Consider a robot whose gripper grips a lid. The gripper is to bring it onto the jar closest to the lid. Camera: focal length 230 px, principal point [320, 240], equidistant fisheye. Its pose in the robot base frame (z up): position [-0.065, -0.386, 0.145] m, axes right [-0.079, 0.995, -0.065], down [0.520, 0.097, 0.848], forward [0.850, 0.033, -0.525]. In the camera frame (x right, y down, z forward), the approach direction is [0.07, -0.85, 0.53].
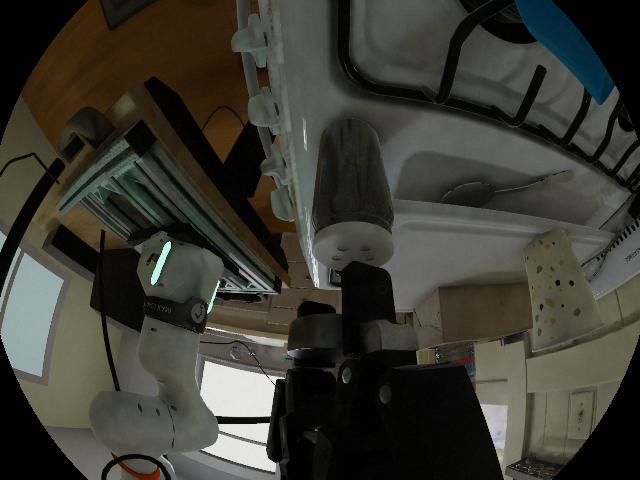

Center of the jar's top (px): [353, 255]
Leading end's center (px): [336, 328]
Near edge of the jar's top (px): [354, 232]
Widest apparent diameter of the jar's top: 83 px
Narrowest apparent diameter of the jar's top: 40 px
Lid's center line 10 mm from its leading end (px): [335, 349]
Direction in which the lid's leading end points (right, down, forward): [0.06, -0.78, 0.62]
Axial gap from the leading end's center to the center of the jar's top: 32.1 mm
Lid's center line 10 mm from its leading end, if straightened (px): [335, 349]
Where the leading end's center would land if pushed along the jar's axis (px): [338, 267]
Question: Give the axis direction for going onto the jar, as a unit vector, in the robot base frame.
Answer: [0.00, 0.00, -1.00]
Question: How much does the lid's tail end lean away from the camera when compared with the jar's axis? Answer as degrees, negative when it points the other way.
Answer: -6.4
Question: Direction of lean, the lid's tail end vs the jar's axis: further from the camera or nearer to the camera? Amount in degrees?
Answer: Nearer, 6.4°
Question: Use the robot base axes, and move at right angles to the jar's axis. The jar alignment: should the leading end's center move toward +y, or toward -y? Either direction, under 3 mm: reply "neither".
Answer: +y
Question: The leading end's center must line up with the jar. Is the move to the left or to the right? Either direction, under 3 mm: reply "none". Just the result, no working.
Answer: Right
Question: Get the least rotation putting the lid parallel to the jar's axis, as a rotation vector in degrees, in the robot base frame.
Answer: [0, 6, 0]
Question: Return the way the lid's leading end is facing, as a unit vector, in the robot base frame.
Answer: [0.11, 0.00, -0.99]
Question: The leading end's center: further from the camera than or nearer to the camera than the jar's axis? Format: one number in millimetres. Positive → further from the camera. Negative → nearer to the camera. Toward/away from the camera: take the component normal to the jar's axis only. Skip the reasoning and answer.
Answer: 12.5
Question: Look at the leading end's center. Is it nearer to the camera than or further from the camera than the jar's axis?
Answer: Further
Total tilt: 6.5°
